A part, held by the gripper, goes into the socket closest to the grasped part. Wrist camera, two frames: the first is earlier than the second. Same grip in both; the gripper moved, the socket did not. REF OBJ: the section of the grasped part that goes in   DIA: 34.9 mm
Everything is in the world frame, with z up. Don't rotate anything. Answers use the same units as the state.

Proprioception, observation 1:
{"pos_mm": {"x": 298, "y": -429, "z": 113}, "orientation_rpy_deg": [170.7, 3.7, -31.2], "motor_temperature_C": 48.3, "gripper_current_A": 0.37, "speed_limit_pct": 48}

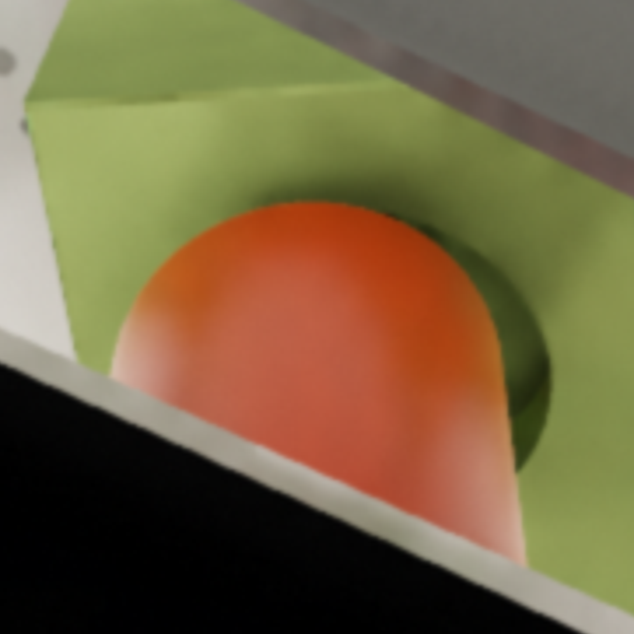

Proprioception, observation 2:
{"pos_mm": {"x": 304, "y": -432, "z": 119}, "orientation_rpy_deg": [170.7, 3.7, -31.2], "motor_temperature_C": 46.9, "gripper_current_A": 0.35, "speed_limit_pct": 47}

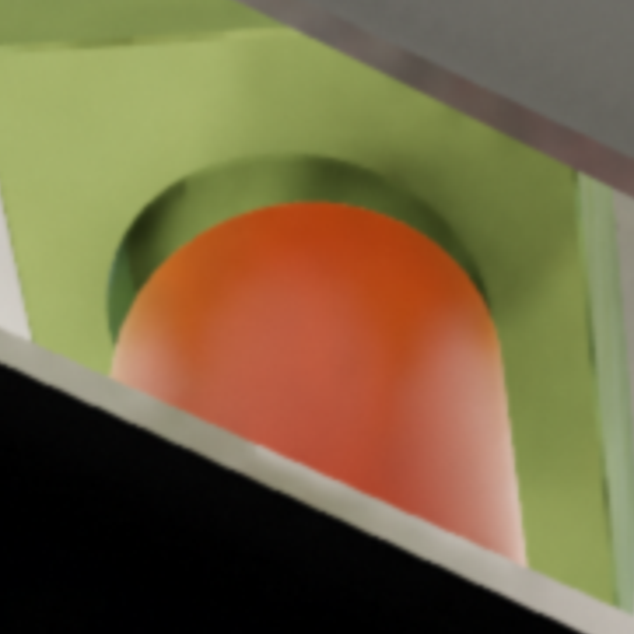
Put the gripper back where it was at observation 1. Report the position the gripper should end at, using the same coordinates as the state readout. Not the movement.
{"x": 298, "y": -429, "z": 113}
